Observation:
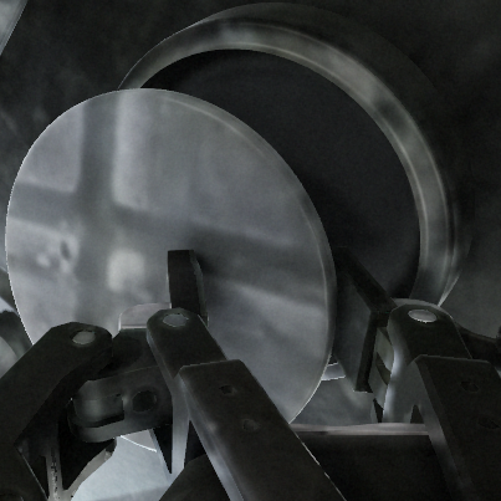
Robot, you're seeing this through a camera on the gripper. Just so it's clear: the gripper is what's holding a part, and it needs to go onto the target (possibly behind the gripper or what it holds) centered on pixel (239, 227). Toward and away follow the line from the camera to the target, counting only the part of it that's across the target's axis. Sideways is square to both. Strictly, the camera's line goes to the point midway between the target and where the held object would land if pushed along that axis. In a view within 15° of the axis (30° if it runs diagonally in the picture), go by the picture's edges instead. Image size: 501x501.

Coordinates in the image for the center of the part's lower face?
(150, 284)
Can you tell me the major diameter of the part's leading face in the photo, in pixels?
378
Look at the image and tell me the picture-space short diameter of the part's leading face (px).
302
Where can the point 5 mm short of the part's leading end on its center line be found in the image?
(141, 289)
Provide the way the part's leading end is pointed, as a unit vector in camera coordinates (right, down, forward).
[0.59, -0.32, 0.74]
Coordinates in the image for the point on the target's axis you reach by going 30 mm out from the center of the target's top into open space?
(186, 270)
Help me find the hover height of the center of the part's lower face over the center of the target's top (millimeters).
35
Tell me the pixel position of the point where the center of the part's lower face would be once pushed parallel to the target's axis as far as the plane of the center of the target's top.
(212, 234)
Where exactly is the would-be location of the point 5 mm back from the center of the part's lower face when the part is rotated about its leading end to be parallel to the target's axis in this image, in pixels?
(140, 292)
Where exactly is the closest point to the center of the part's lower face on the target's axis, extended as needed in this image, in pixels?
(177, 278)
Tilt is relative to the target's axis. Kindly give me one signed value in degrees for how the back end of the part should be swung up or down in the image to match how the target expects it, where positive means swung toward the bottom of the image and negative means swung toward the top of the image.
+6°
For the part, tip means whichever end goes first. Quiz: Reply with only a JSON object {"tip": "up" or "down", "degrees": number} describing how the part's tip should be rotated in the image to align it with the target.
{"tip": "up", "degrees": 6}
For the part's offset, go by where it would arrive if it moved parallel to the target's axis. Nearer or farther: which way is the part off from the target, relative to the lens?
Farther
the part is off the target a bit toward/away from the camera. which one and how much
away, 11 mm
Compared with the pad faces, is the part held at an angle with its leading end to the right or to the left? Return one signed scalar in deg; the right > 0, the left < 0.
+35
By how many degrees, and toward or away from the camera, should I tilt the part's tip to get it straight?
12 degrees, toward the camera.
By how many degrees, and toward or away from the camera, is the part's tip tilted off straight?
12 degrees, away from the camera.
